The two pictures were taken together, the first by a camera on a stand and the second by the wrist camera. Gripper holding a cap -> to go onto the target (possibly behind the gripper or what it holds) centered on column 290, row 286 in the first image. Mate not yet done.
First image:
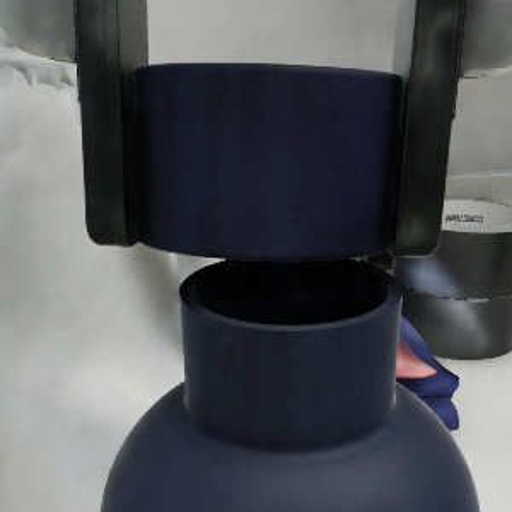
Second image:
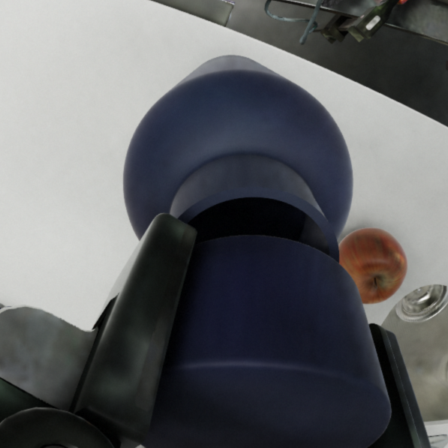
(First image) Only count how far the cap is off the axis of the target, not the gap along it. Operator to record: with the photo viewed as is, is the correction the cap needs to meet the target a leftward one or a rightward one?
Rightward

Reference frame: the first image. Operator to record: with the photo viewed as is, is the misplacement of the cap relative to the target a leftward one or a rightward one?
Leftward

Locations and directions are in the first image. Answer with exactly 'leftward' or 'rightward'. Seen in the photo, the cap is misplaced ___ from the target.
leftward

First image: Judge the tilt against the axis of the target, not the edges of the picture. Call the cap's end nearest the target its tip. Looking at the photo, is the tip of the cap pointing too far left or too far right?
It's pointing too far left.

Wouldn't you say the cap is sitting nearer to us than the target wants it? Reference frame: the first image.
No

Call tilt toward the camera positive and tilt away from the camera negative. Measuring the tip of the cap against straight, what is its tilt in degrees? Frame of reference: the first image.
+9°

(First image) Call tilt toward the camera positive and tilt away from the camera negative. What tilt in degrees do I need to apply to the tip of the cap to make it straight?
-9°
